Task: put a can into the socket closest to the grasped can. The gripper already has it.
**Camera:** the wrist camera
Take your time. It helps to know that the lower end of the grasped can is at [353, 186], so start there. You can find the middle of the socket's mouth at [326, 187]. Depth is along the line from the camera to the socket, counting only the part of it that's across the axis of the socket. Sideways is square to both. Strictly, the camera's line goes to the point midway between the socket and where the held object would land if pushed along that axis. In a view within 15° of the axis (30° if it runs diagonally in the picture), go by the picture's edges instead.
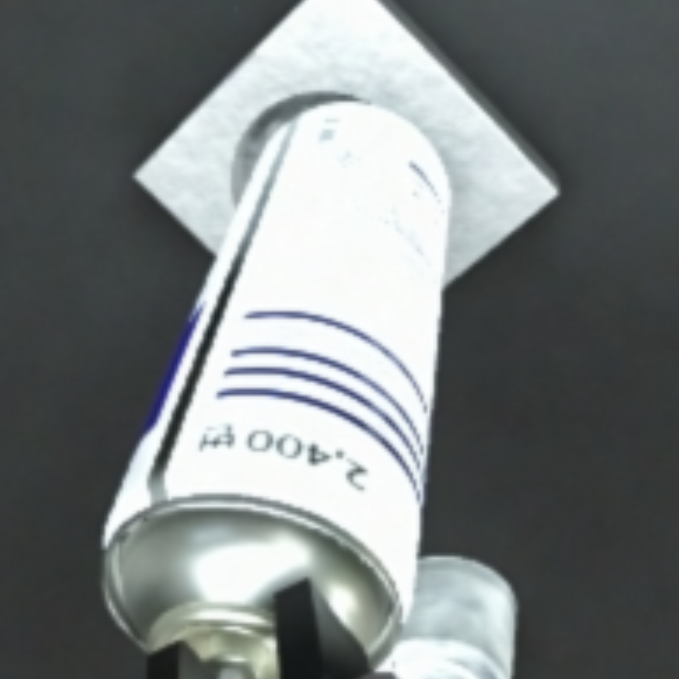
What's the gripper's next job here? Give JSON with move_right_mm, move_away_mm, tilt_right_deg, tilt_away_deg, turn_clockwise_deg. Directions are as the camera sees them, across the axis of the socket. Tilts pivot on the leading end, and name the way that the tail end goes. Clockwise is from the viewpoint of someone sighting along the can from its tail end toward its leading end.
{"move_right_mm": -7.5, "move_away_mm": 9.0, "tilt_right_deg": -6, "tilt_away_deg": -7, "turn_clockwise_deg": 0}
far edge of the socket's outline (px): [286, 266]
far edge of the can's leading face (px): [315, 255]
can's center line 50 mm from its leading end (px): [331, 271]
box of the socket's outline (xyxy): [230, 91, 424, 277]
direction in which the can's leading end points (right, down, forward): [0.13, -0.59, 0.80]
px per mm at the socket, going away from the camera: 2.8
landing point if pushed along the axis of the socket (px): [358, 174]
